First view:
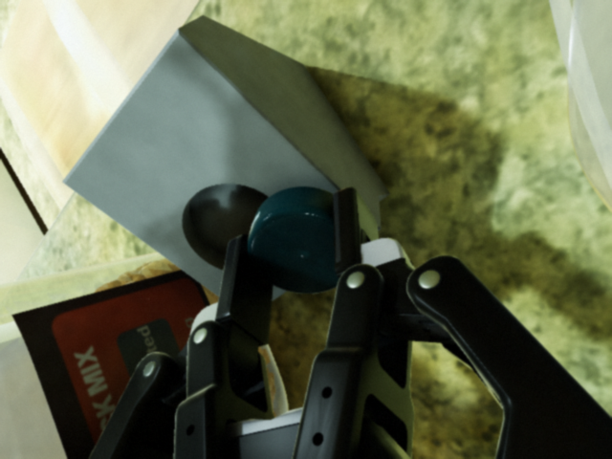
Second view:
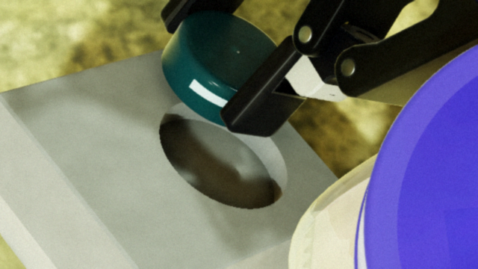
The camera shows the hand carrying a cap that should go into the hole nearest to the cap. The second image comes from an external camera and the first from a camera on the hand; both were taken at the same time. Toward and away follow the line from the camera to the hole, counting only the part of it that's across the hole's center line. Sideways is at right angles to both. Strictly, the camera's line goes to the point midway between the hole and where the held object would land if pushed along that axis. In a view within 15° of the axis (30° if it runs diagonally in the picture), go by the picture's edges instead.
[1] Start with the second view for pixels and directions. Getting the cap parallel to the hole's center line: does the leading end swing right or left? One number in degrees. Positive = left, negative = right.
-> -1.3

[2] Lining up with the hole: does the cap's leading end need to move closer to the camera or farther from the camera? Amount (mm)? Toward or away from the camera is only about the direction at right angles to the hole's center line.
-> Closer, 24.8 mm

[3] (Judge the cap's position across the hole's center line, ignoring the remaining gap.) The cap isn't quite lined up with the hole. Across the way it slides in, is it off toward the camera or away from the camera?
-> away

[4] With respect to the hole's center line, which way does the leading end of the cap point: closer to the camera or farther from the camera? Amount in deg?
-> Closer, 1.0 degrees
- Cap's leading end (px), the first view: [306, 231]
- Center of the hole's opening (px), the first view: [236, 232]
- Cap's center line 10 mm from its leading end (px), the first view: [303, 248]
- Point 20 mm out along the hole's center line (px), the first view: [223, 264]
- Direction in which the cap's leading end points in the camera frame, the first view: [0.09, -0.60, 0.79]
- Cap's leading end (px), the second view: [217, 83]
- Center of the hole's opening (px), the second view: [224, 153]
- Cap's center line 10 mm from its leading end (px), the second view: [231, 61]
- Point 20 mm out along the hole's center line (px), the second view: [253, 110]
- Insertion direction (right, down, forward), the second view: [-0.45, 0.66, 0.60]
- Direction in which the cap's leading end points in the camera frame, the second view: [-0.47, 0.66, 0.59]
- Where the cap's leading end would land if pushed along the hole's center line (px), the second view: [212, 89]
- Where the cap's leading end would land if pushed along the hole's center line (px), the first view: [307, 227]

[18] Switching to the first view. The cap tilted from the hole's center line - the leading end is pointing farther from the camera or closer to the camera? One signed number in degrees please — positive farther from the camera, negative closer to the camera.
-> -1.3

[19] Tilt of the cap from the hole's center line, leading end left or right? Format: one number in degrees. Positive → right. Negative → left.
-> -0.9
